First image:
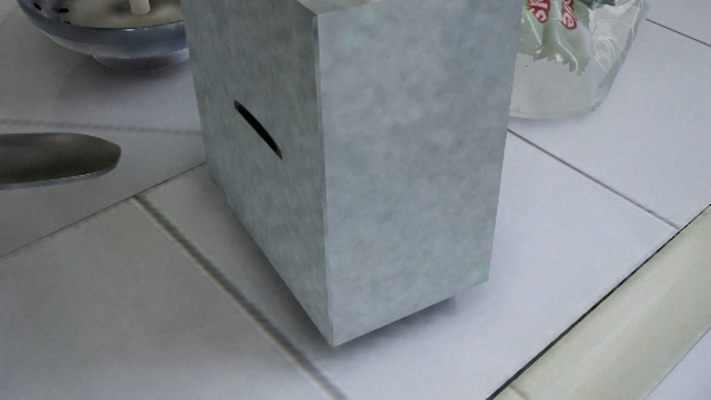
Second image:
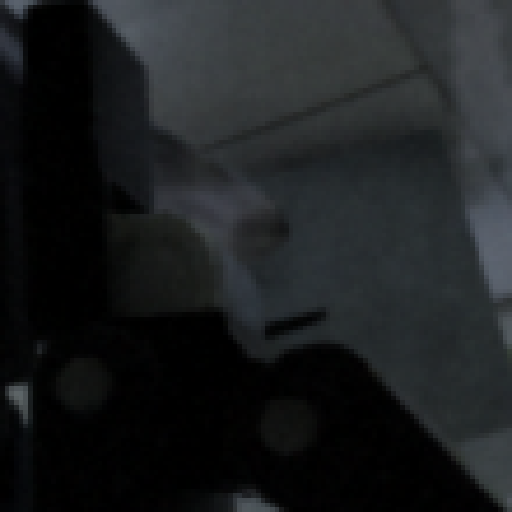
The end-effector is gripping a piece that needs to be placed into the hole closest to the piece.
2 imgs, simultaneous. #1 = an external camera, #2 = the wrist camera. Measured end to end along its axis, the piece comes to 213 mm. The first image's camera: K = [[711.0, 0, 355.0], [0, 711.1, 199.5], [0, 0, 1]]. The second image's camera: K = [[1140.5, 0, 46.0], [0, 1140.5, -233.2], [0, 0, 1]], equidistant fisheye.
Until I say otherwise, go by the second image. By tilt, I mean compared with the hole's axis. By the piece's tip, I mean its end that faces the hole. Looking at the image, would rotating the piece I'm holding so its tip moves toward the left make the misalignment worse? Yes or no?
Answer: No

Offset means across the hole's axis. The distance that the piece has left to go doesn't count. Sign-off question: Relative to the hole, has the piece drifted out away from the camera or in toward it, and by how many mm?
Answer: In toward the camera, 2 mm

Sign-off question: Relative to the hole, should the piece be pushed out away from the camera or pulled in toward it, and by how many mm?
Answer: Out away from the camera, 2 mm

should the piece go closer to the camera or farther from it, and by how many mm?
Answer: farther from the camera, 2 mm

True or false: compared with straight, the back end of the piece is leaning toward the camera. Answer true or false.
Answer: true

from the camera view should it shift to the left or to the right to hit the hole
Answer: to the left

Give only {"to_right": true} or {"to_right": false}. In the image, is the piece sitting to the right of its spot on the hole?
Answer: {"to_right": true}

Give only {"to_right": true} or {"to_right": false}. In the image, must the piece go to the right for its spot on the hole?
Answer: {"to_right": false}
